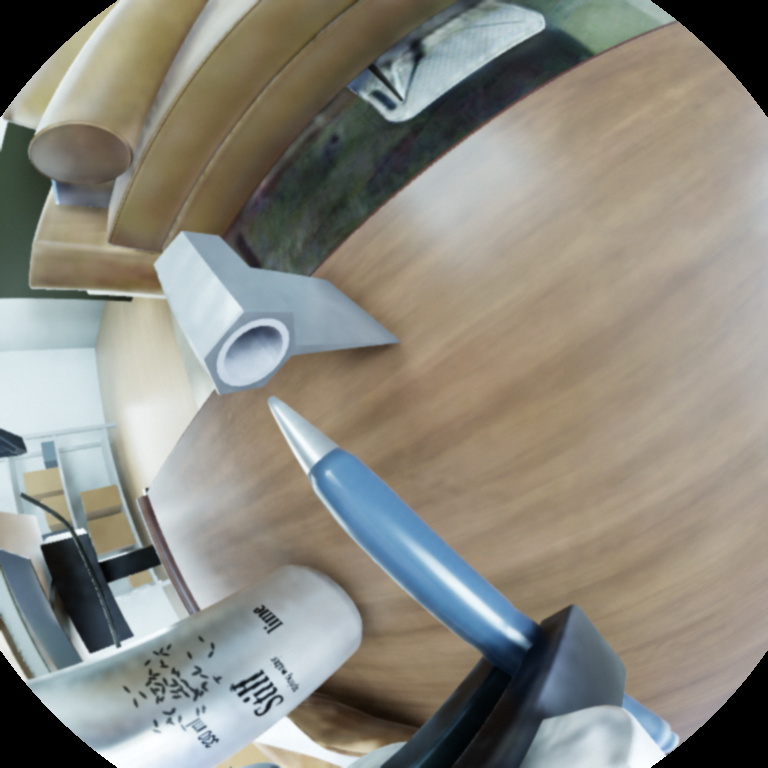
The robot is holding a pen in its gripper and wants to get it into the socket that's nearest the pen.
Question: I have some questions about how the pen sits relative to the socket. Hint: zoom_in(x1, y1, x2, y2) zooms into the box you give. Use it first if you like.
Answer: zoom_in(170, 250, 450, 530)
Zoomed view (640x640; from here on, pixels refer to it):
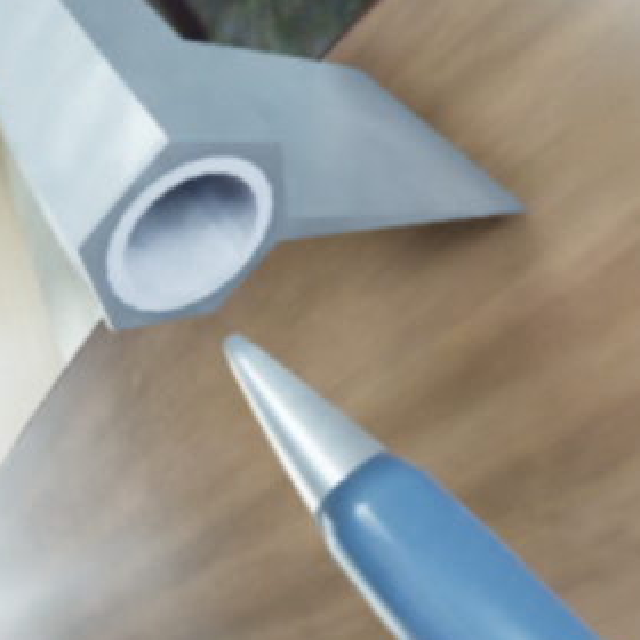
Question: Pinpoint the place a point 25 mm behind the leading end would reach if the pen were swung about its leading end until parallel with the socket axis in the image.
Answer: [442, 593]
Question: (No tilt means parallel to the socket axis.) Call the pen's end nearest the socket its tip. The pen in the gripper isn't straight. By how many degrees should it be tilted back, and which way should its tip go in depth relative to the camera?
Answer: 6°, tip away from the camera
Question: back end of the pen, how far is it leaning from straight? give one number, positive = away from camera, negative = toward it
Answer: +6°
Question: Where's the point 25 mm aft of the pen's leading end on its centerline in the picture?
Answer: [450, 590]
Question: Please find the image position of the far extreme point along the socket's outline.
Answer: [219, 275]
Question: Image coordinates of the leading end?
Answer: [228, 337]
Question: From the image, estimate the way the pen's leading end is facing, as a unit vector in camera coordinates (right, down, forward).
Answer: [-0.69, -0.68, 0.26]
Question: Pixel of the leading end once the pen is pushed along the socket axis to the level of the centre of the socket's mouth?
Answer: [171, 261]
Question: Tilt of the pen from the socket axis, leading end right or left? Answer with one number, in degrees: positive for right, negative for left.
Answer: -1
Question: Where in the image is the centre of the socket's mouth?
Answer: [192, 238]
